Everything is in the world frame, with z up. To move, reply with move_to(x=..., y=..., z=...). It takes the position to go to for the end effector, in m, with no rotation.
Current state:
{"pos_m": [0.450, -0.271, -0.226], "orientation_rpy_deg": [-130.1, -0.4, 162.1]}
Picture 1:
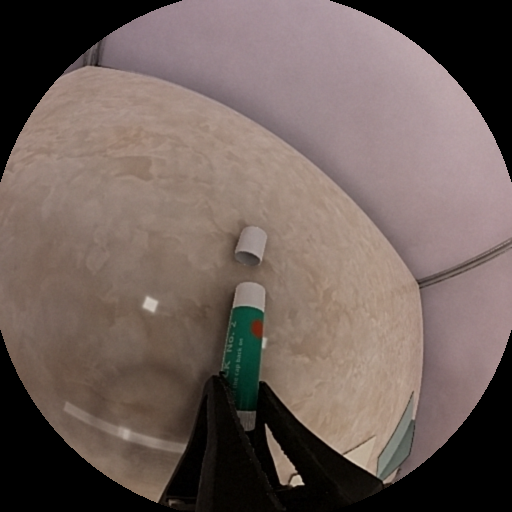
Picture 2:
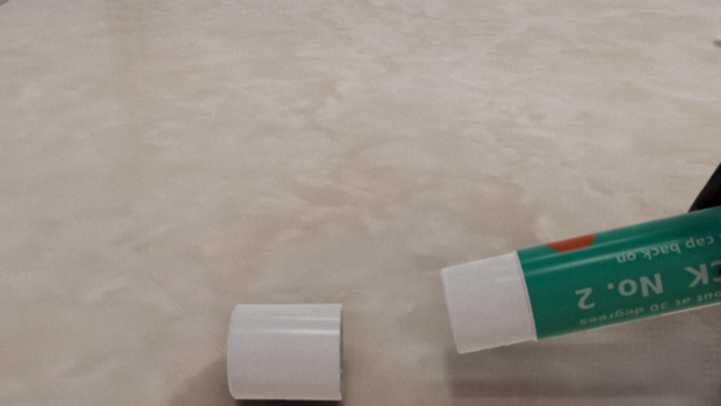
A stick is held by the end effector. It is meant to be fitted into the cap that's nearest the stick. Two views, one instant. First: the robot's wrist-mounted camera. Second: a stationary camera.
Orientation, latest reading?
[-130.1, -0.4, 162.1]

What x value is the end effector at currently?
0.450 m
